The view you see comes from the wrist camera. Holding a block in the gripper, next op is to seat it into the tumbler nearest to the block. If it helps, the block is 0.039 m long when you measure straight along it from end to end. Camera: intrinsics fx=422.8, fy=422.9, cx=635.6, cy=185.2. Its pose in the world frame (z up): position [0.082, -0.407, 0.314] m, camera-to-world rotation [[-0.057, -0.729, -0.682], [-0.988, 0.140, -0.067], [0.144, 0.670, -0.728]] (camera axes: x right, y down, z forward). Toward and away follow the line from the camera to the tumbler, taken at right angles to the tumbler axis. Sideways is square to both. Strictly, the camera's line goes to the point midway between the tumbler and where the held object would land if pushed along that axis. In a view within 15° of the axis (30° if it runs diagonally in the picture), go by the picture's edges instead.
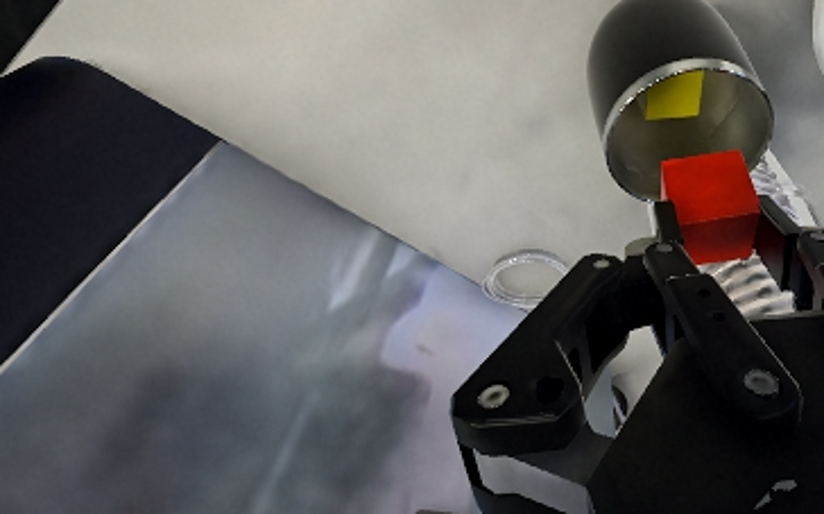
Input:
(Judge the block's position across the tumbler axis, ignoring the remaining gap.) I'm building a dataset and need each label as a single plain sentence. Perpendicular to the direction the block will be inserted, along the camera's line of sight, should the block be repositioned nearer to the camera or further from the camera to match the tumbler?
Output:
It should be repositioned nearer to the camera.
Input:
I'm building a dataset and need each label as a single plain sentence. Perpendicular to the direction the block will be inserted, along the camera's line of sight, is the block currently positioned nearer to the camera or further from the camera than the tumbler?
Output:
It is positioned further from the camera.
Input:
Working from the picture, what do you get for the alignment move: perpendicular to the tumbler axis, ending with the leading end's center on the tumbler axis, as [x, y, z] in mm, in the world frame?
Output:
[8.9, 1.1, 0.0]
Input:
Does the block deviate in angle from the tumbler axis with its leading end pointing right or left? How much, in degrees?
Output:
Right, 7 degrees
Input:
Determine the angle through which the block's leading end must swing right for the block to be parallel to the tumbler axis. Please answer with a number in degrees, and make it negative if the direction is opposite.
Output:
-7
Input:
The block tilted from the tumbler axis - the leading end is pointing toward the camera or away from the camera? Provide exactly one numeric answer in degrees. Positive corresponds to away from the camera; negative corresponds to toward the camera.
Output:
-5
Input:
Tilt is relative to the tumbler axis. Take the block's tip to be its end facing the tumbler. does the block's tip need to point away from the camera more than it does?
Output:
yes
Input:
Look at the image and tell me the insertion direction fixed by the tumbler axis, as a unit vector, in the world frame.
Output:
[0.00, 0.00, -1.00]
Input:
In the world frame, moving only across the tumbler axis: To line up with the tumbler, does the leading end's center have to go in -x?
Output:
No
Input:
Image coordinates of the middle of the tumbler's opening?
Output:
(690, 145)
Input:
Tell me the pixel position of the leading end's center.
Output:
(698, 176)
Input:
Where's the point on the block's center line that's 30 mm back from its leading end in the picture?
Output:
(709, 230)
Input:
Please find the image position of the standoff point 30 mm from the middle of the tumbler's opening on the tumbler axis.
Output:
(707, 189)
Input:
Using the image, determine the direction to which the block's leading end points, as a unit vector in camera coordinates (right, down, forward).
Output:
[-0.07, -0.76, 0.64]
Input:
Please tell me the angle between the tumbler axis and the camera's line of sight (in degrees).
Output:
40 degrees
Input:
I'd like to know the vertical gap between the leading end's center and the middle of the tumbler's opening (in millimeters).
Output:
11.6 mm
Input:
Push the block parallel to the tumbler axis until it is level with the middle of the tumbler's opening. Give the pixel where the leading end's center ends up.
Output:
(691, 160)
